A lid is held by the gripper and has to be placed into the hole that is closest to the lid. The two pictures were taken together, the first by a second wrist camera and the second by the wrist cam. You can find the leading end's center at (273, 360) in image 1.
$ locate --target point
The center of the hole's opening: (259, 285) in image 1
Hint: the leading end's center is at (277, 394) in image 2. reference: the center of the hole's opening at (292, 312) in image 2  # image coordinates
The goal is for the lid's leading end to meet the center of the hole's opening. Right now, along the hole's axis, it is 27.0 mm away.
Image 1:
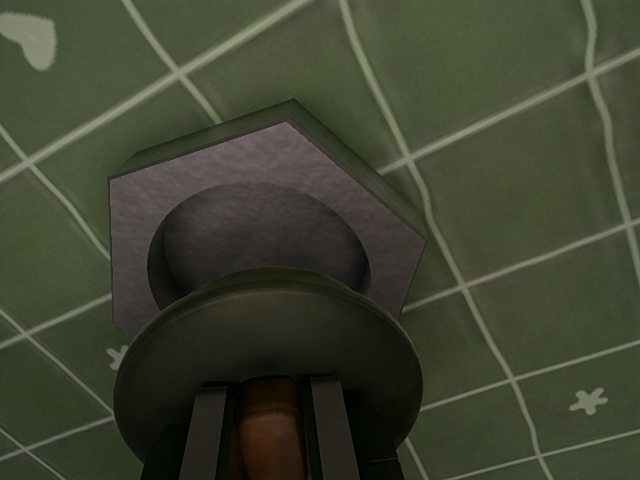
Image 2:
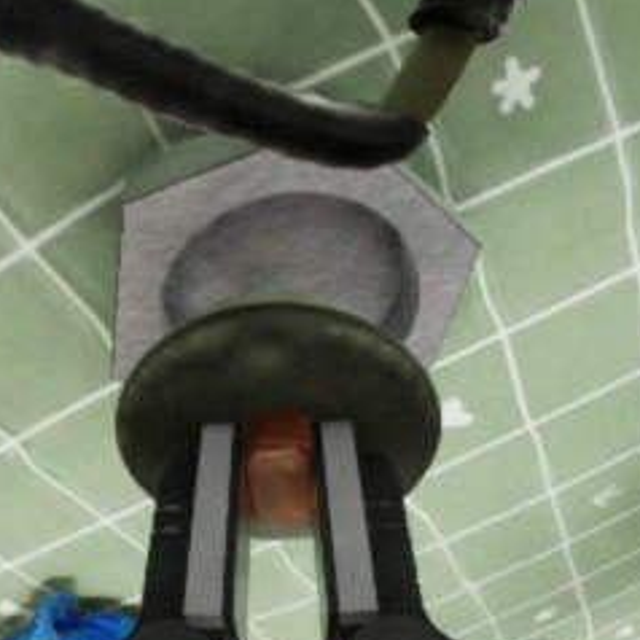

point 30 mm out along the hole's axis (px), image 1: (238, 367)
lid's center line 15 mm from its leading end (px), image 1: (274, 416)
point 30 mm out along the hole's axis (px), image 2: (316, 403)
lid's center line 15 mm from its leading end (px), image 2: (278, 451)
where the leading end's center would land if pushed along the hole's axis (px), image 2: (261, 313)
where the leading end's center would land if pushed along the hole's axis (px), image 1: (285, 287)

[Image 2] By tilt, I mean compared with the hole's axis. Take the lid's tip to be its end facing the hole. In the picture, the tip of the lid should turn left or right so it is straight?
left

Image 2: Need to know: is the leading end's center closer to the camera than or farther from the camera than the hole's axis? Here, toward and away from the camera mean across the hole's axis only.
closer

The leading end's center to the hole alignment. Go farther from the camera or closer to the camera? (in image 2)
farther

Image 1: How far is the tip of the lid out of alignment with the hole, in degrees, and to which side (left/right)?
7 degrees, left

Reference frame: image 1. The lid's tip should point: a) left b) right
b
